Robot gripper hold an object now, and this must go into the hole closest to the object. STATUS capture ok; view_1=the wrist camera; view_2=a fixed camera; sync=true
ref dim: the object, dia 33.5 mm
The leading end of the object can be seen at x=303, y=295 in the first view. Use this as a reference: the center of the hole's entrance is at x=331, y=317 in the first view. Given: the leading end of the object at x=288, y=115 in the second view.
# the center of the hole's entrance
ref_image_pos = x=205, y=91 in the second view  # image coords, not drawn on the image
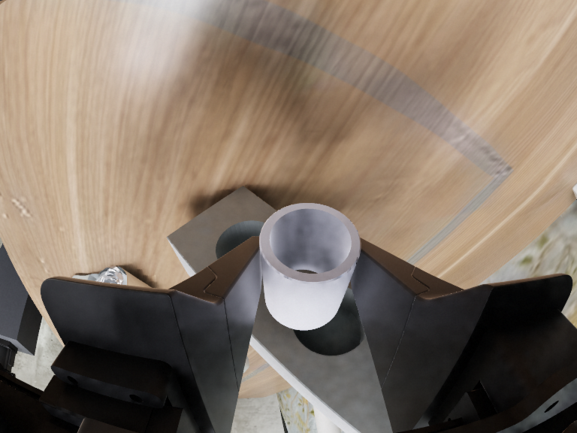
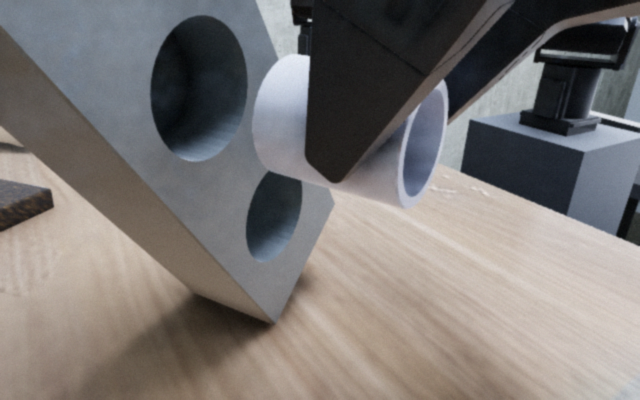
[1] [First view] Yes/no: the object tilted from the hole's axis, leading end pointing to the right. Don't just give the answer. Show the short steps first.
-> Leading end at x=303, y=295
30 mm back along its center line: x=308, y=256
If it were straight, that would be at x=303, y=258
The difference has a component of 4.4 px to the right
At about 2.82 px/mm, that's 4.4 / 2.82 = 1.6 mm
Its rear end leans asin(1.6 / 30) = 3° that way, so its leading end points to the left
Final answer: no
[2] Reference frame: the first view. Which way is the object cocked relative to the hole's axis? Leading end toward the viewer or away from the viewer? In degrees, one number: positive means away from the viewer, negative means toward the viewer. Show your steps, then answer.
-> If it were straight, the object would be seen about 26° from end-on
It's seen about 27° from end-on
Its rear end leans 27 - 26 = 1° away from the viewer, so its leading end points toward the viewer
Final answer: -1
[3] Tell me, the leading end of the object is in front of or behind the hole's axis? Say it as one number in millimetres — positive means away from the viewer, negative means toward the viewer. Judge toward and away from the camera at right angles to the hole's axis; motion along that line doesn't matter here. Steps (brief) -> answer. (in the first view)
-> The first view: leading end at x=303, y=295, hole at x=331, y=317
The second view: leading end at x=288, y=115, hole at x=205, y=91
Let g be the gap along the axis, d the offset away from the first view's camera, and s the offset to the right in the first view
s ≈ -14.3 mm
In the first view it looks 6.8 mm out along the axis: 0.37 g + 0.92 d + 0.12 s = 6.8
In the second view it looks 23.6 mm out along the axis: 0.76 g - 0.05 d - 0.65 s = 23.6
Solving: g = 18.9 mm, d = 1.6 mm
Final answer: 1.6
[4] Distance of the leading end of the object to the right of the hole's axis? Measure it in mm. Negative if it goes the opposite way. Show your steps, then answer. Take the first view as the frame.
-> Leading end at x=303, y=295, hole at x=331, y=317
Gap along the axis ≈ 18.9 mm
Pushed straight in, it lands at x=302, y=311
Its miss has a component of 29.0 px to the left
Scale that way ≈ 2.02 px/mm
Offset = 29.0 / 2.02 = 14.4 mm
Final answer: -14.4
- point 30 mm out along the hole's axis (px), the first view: x=337, y=290
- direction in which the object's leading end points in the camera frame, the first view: [-0.02, 0.67, 0.74]
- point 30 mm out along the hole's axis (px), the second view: x=299, y=107
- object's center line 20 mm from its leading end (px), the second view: x=350, y=128
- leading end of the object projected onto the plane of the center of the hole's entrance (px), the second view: x=235, y=105
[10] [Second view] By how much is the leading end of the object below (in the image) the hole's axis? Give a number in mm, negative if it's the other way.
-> 2.4
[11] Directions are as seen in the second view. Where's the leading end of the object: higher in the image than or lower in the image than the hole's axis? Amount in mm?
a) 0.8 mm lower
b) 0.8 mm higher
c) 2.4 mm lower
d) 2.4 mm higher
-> c
